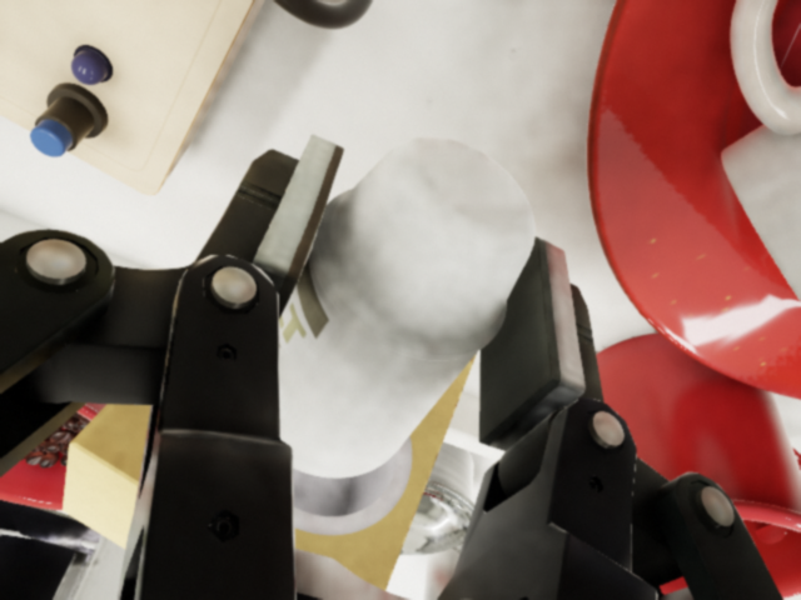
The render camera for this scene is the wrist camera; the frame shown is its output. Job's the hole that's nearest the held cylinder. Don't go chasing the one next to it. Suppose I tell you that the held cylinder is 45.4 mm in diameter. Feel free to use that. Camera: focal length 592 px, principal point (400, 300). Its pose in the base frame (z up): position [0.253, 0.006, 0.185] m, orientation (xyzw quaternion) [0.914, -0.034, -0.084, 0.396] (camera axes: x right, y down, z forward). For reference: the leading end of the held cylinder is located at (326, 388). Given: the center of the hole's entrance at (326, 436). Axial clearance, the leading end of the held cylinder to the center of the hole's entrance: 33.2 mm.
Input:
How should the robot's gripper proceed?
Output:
Move the held cylinder 0.012 m right and 0.004 m up in the image. Then slide it straight in.

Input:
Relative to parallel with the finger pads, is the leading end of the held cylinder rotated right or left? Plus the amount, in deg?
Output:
0°

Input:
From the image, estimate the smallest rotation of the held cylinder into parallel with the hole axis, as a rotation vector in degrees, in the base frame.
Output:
[0, 0, 0]

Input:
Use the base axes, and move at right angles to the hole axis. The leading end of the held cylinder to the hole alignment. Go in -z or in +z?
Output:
-z

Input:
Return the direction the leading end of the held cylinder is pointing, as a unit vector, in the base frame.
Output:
[-0.54, -0.84, 0.01]
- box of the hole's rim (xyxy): [247, 367, 397, 516]
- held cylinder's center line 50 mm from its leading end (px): (418, 260)
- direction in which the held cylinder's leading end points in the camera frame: [-0.43, 0.58, 0.70]
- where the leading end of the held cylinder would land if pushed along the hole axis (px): (286, 442)
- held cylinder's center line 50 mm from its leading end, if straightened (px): (420, 262)
